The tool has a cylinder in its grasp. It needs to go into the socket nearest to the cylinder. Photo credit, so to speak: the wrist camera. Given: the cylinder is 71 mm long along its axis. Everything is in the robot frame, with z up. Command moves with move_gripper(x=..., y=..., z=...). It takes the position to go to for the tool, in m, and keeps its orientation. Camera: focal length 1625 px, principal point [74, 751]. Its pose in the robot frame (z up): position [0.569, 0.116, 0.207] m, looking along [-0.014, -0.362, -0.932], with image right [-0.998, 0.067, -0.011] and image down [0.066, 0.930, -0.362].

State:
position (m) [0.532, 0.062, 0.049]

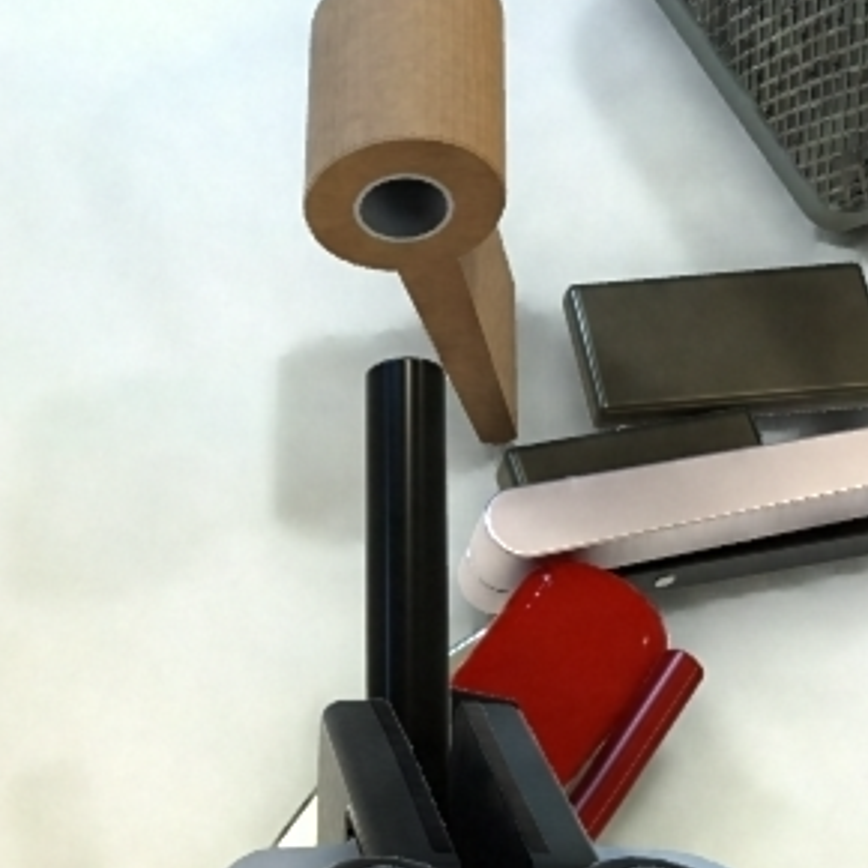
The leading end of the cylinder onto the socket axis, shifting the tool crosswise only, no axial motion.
move_gripper(x=0.531, y=0.062, z=0.043)
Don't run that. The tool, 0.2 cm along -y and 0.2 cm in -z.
move_gripper(x=0.532, y=0.060, z=0.047)
